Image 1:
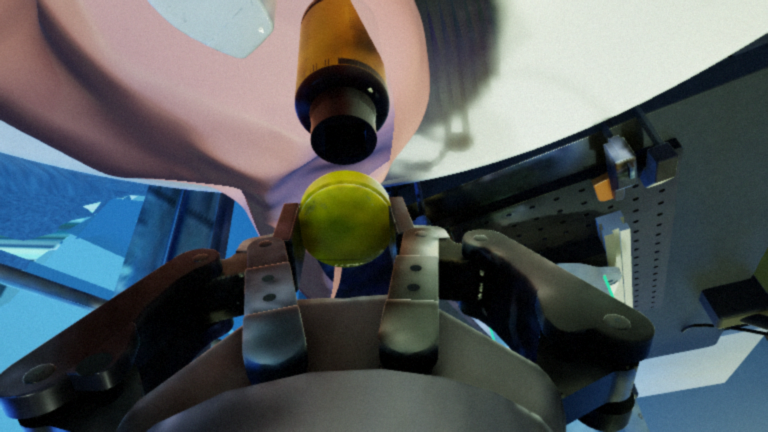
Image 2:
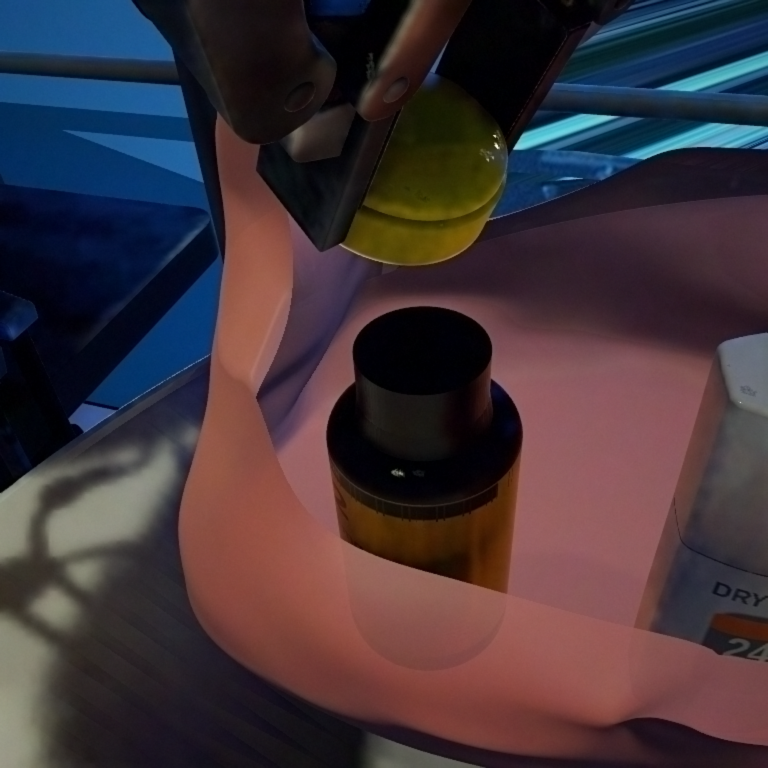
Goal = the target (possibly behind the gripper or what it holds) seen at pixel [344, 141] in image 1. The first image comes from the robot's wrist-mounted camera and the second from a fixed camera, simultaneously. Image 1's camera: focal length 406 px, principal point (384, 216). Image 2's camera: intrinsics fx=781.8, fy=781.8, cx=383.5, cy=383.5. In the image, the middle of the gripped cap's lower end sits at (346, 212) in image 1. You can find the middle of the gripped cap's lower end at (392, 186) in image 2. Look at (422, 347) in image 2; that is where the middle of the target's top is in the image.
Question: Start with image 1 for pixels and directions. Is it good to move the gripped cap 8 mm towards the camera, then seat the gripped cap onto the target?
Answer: No. Tilt the gripped cap's tail end 23° away from the camera, pivoting on its leading end. Then make that move, and guide it straight on.
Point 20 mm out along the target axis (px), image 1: (345, 171)
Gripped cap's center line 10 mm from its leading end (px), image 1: (346, 224)
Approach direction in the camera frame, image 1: [-0.08, -0.79, 0.61]
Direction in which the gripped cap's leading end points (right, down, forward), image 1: [-0.08, -0.49, 0.87]
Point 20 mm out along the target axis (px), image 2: (420, 274)
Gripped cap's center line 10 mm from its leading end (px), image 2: (404, 149)
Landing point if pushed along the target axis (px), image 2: (399, 330)
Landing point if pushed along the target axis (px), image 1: (344, 154)
